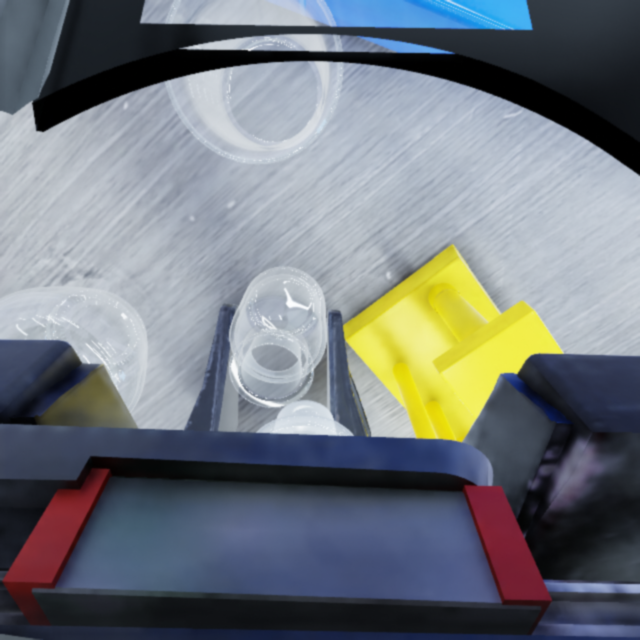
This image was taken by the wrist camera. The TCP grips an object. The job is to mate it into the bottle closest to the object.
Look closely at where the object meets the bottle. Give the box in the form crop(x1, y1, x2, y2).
crop(220, 260, 450, 490)
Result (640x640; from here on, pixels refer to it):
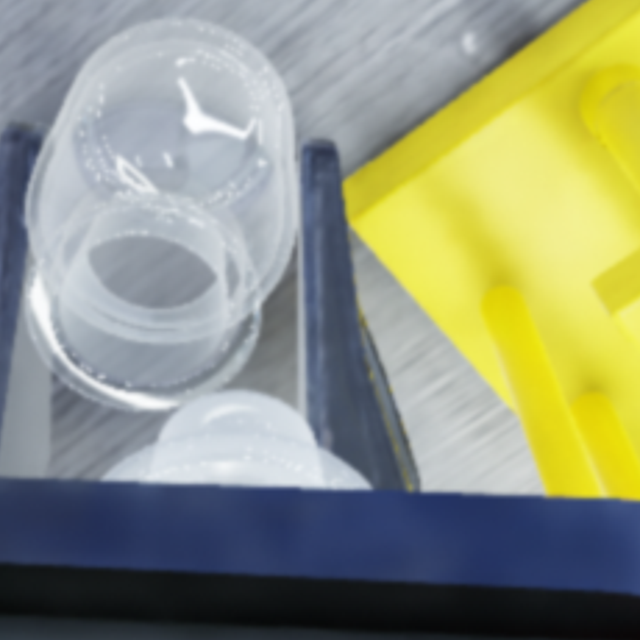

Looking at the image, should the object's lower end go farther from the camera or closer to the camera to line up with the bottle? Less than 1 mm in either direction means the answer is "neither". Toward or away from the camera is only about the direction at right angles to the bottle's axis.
Closer

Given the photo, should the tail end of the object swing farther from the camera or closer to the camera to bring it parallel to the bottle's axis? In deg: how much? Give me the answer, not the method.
2.5° closer
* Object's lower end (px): [236, 457]
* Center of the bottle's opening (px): [142, 313]
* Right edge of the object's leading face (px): [317, 465]
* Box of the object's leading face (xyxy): [155, 389, 318, 521]
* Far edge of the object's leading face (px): [228, 521]
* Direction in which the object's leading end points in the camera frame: [-0.01, -0.41, 0.91]
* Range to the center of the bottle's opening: 16.7 cm
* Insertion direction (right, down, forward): [-0.01, -0.37, 0.93]
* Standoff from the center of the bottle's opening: 15.7 mm
